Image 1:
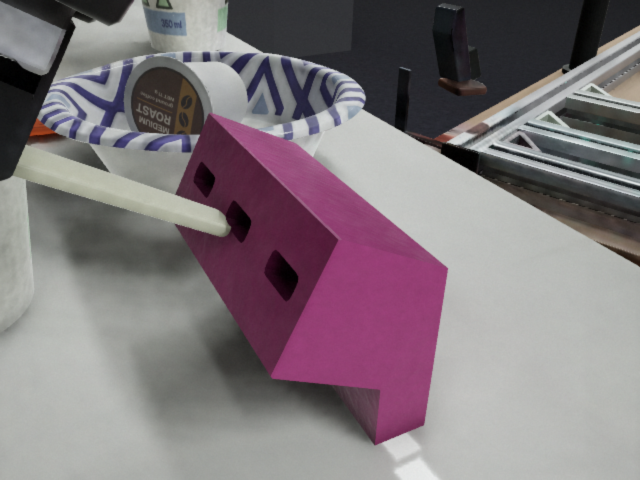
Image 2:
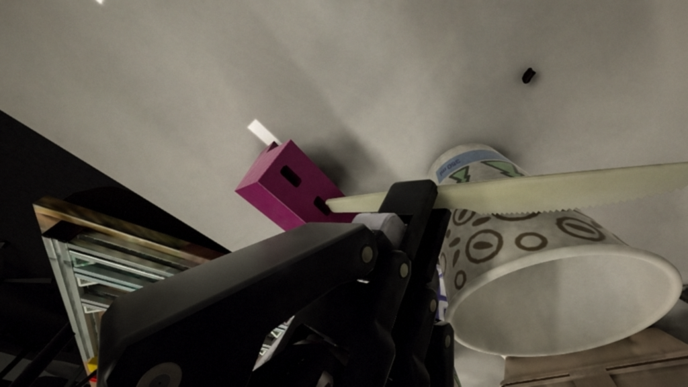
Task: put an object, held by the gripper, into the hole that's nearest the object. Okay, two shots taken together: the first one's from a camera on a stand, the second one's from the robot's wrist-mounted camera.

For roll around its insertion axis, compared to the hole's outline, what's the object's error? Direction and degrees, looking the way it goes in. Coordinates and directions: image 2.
Clockwise 5.0°
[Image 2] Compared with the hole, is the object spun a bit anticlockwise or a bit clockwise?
clockwise
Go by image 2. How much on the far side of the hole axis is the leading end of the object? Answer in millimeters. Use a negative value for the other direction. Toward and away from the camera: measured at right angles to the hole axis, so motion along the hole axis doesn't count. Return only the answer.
5.4
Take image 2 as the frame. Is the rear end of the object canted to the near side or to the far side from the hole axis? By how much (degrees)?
0.1° to the far side
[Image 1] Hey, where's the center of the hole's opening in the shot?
[237, 221]
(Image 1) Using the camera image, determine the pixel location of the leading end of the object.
[226, 225]
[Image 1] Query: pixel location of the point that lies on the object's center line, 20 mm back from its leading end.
[158, 203]
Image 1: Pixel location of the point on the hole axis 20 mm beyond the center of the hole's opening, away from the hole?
[168, 203]
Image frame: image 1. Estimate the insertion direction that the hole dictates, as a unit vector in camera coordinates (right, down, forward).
[0.79, 0.21, 0.58]
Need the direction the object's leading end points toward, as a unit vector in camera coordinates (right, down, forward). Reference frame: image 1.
[0.79, 0.26, 0.55]
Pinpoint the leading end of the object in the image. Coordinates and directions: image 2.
[329, 205]
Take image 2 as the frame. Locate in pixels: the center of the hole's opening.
[322, 206]
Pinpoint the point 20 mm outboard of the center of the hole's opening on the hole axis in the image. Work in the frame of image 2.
[343, 202]
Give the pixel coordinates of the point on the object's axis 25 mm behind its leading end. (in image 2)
[356, 204]
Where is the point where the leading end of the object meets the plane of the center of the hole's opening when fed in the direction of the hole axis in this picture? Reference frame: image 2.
[329, 205]
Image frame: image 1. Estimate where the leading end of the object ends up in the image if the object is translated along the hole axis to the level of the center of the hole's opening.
[227, 225]
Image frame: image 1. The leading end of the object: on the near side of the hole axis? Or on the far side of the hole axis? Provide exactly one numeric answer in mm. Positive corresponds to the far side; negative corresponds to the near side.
5.1
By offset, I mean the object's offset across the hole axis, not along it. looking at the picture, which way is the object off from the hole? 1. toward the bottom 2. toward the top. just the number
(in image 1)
1
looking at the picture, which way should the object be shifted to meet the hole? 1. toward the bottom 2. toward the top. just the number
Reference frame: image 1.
2
